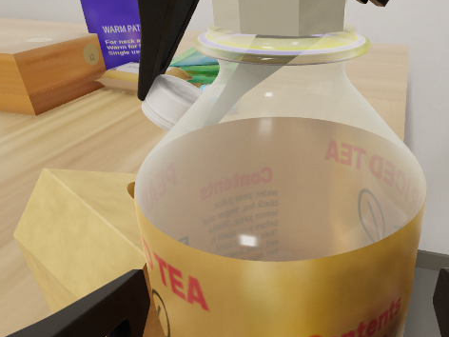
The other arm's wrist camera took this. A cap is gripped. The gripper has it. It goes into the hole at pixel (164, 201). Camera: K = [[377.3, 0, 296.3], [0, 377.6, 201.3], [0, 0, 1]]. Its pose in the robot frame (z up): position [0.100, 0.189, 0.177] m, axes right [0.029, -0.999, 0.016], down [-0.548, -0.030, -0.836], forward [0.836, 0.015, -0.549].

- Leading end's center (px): [172, 119]
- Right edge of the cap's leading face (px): [201, 134]
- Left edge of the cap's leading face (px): [142, 103]
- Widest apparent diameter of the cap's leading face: 66 px
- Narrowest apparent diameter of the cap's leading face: 24 px
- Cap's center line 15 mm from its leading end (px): [185, 93]
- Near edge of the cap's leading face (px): [165, 130]
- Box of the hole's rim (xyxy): [126, 181, 197, 222]
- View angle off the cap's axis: 66.8 deg
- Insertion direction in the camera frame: [-0.52, 0.83, 0.20]
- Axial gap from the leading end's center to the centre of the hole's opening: 32 mm
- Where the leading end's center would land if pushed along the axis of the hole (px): [144, 175]
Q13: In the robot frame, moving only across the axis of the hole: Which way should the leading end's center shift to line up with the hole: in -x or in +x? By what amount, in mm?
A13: -x, 20 mm
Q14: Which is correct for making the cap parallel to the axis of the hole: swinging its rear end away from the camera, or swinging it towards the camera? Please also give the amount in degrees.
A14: Away, 13.0 deg
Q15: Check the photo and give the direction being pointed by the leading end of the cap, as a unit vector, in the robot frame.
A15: [-0.08, 0.52, -0.85]
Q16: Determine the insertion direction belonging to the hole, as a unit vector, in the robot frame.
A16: [-0.30, 0.50, -0.81]
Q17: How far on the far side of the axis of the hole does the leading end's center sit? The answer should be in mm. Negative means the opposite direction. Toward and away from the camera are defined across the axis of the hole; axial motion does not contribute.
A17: 21
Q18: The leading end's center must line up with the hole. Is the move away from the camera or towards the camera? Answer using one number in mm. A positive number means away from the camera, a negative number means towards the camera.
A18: -21
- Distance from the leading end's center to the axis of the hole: 25 mm
